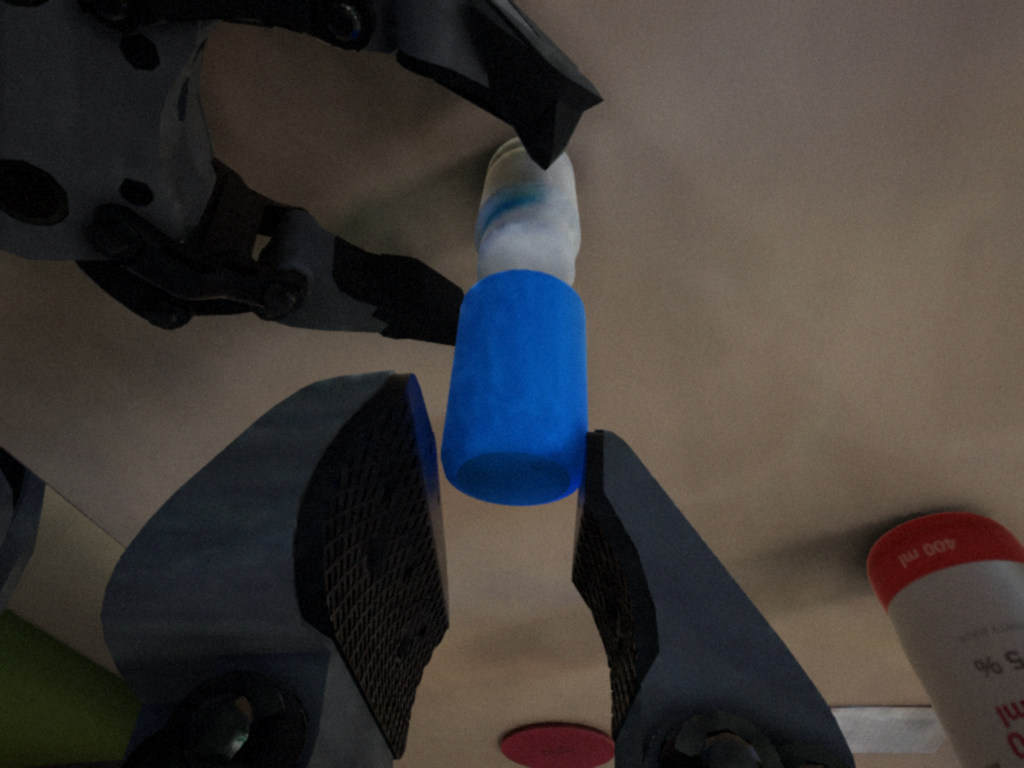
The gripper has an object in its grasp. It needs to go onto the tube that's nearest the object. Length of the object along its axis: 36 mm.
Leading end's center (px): (522, 316)
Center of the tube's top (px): (525, 274)
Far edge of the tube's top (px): (523, 316)
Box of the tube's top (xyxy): [476, 226, 575, 316]
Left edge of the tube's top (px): (475, 271)
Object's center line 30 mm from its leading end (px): (515, 447)
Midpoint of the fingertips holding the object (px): (509, 437)
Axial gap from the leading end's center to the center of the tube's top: 16.8 mm
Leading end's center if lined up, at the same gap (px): (523, 314)
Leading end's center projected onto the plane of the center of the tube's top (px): (524, 275)

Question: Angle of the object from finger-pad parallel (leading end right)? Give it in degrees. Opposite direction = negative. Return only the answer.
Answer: 1

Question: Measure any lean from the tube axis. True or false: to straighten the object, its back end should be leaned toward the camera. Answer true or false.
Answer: true

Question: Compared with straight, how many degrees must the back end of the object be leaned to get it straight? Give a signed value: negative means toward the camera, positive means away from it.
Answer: -14°
